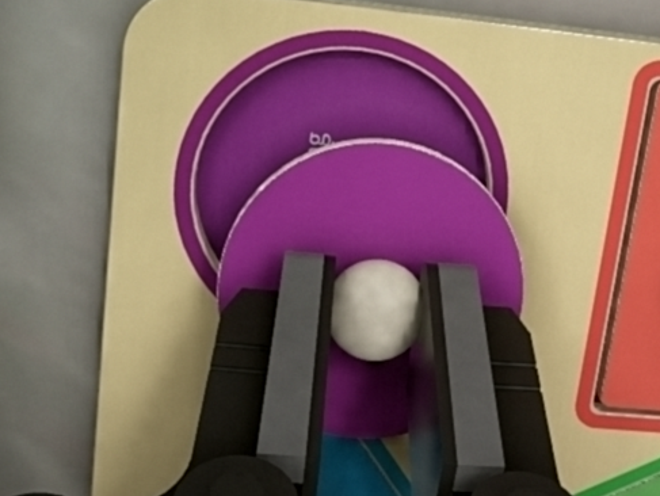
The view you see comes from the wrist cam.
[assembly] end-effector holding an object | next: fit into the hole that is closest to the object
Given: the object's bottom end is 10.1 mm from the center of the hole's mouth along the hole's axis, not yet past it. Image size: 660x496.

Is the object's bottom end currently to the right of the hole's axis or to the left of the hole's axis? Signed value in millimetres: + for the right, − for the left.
2.7
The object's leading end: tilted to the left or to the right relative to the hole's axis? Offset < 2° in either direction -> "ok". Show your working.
Leading end at (371, 287)
10 mm back along its center line: (375, 307)
If it were straight, that would be at (375, 315)
The difference has a component of 1.0 px to the right
At about 7.59 px/mm, that's 1.0 / 7.59 = 0.1 mm
Its rear end leans asin(0.1 / 10) = 1° that way, so its leading end points to the left
=> ok
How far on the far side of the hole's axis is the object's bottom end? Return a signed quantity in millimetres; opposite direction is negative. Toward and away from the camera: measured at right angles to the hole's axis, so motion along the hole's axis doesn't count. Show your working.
Leading end at (371, 287), hole at (343, 195)
Gap along the axis ≈ 10.1 mm
Pushed straight in, it lands at (368, 261)
Its miss has a component of 68.6 px further from the camera
Scale that way ≈ 6.4 px/mm
Offset = 68.6 / 6.4 = 10.7 mm
=> 10.7
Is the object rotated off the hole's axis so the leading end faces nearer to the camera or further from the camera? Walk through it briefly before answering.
If it were straight, the object would be seen about 22° from end-on
It's seen about 16° from end-on
Its rear end leans 22 - 16 = 6° nearer to the camera, so its leading end points further from the camera
=> further
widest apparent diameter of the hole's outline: 297 px
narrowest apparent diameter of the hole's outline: 279 px
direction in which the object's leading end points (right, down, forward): [-0.12, -0.15, 0.98]
